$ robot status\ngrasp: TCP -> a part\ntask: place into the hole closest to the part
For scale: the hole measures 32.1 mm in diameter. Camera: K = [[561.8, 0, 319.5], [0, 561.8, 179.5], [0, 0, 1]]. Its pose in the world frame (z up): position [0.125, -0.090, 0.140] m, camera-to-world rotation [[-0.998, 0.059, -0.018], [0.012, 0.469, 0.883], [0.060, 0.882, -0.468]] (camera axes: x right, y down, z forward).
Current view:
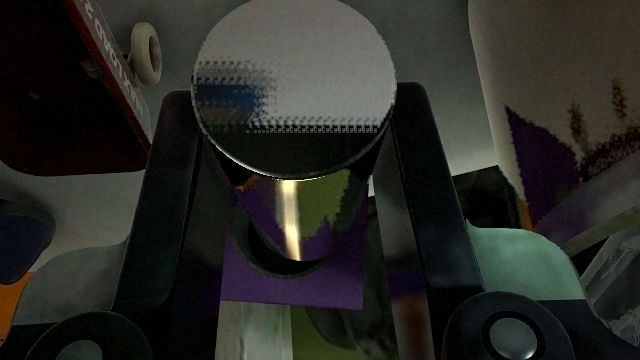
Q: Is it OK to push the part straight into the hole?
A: No. Swing the part's rear end 5 deg toward the bottom of the picture, pivoting on its leading end. Shift the part 6.1 mm left. Then push it straight in.

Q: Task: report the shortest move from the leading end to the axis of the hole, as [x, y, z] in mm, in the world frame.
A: [6.1, 0.1, 0.4]

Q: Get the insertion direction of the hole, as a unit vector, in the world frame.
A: [0.00, 0.96, -0.29]

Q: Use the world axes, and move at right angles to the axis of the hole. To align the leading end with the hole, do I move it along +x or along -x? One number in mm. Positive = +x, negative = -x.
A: 6.1

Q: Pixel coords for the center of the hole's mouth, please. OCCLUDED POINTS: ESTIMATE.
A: [285, 221]

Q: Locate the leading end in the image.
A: [304, 209]

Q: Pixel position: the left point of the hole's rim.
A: [233, 221]

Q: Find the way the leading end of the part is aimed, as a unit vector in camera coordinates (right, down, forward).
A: [-0.01, 0.27, 0.96]

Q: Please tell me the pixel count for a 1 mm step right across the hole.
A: 3.3

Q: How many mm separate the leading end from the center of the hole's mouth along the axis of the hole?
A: Can't tell exactly from nearly end-on: about 15 to 34 mm. A look from the side would help.

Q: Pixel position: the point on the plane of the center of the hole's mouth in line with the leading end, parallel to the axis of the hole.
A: [305, 218]
